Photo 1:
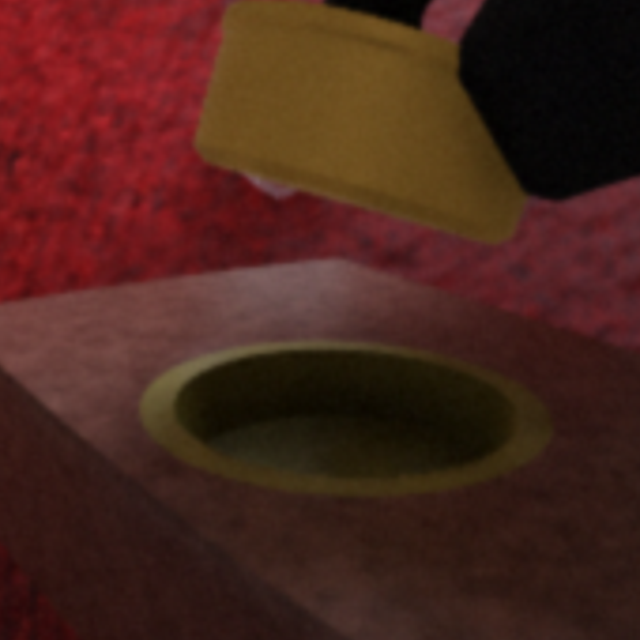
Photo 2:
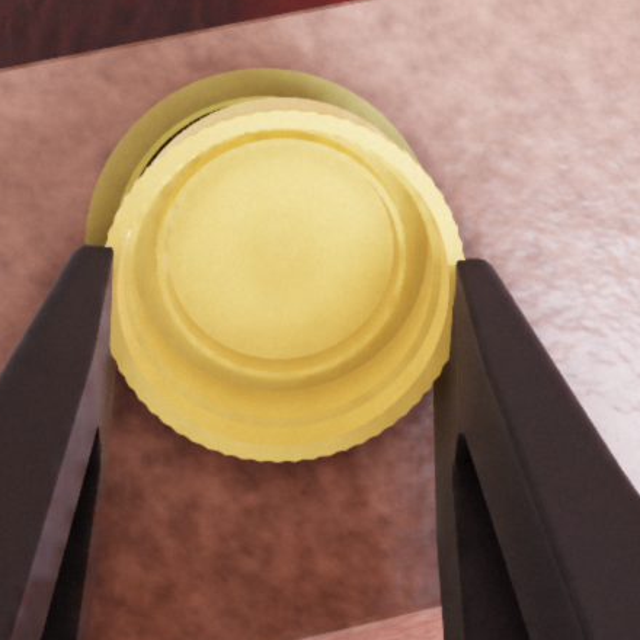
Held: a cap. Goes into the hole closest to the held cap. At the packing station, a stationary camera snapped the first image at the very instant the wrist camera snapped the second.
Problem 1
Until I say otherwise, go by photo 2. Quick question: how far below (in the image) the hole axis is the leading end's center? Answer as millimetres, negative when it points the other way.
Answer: -0.2

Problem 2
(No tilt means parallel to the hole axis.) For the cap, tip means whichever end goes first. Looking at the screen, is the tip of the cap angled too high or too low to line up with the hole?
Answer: Too high

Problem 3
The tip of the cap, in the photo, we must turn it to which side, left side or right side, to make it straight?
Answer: right

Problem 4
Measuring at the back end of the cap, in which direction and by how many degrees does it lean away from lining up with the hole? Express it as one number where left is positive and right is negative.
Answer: -2°
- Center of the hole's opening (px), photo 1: x=347, y=401
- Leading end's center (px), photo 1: x=349, y=201
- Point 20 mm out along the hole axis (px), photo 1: x=363, y=184
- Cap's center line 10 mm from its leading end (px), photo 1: x=384, y=94
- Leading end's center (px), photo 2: x=281, y=247
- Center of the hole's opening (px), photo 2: x=263, y=243
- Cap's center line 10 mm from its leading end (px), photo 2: x=284, y=279
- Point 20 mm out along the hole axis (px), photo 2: x=260, y=250
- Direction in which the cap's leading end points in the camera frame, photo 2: [-0.11, -0.17, 0.98]
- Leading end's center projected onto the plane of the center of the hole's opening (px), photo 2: x=281, y=241
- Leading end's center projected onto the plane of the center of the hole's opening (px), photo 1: x=335, y=395

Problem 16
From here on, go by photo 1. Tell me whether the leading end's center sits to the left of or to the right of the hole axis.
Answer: Left
